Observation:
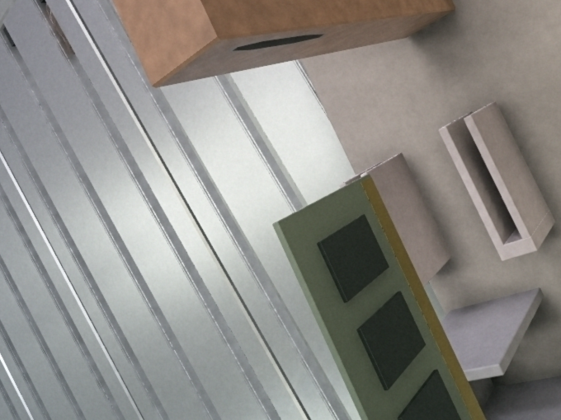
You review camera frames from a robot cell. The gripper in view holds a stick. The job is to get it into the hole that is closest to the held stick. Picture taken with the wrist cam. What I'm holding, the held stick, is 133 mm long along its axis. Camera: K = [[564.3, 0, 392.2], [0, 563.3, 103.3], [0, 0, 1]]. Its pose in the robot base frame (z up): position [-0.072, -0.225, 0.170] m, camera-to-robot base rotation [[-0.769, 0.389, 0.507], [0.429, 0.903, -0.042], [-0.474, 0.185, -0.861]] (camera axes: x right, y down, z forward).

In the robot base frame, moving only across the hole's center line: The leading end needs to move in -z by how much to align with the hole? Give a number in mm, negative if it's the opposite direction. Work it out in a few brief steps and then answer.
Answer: Move right ≈ 4.7 mm, along [-0.78, 0.00, -0.63]
Move away from the camera ≈ 15.8 mm, along [0.63, 0.00, -0.78]
z: 4.7 × -0.63 + 15.8 × -0.78 = -15.3 mm
Answer: 15.3
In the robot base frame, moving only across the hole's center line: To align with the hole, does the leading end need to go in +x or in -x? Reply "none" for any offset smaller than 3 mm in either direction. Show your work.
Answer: Move right ≈ 4.7 mm, along [-0.78, 0.00, -0.63]
Move away from the camera ≈ 15.8 mm, along [0.63, 0.00, -0.78]
x: 4.7 × -0.78 + 15.8 × 0.63 = 6.3 mm
Answer: +x
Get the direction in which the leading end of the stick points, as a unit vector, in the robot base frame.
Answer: [0.02, -1.00, -0.02]
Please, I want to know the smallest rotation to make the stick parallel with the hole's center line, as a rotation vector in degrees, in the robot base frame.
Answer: [-1, 0, -1]
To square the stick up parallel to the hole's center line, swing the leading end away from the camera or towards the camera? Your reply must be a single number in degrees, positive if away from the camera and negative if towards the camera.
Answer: -1
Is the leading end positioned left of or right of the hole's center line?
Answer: left
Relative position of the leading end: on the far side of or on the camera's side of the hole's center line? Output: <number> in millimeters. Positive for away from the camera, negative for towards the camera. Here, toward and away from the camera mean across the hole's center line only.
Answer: -15.8
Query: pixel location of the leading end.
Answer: [325, 195]
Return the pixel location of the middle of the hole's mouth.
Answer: [282, 41]
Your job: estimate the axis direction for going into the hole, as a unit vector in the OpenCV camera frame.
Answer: [-0.43, -0.90, 0.04]
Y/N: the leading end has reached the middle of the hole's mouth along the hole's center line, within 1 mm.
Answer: no
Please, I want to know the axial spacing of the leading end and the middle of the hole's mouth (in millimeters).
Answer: 30.1
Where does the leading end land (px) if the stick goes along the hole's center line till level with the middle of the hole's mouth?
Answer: [250, 33]
